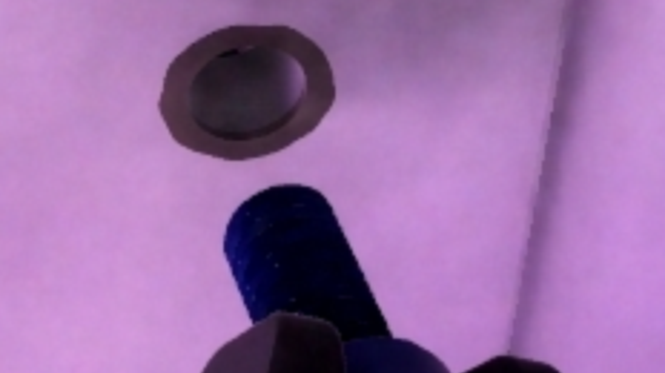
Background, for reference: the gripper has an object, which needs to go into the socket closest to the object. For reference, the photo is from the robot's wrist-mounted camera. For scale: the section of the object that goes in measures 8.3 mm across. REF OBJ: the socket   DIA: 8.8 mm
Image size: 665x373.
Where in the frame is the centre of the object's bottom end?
(277, 228)
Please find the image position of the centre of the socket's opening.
(247, 93)
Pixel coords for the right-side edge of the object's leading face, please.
(332, 209)
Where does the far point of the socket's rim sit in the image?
(259, 137)
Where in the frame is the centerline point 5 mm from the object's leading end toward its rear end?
(294, 270)
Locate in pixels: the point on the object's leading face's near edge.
(264, 182)
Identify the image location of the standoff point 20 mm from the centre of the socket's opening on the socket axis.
(301, 287)
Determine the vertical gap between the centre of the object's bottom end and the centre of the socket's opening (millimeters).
10.1
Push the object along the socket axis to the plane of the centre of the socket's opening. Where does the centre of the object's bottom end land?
(251, 134)
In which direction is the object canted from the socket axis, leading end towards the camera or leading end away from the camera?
away
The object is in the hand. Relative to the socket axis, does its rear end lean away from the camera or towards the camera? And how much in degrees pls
7° towards
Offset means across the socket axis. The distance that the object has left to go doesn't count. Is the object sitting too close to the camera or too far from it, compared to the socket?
Too far
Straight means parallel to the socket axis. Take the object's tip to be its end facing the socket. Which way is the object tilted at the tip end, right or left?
Left
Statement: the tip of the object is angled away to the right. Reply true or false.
false
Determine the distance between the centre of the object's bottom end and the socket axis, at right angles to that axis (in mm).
3.9
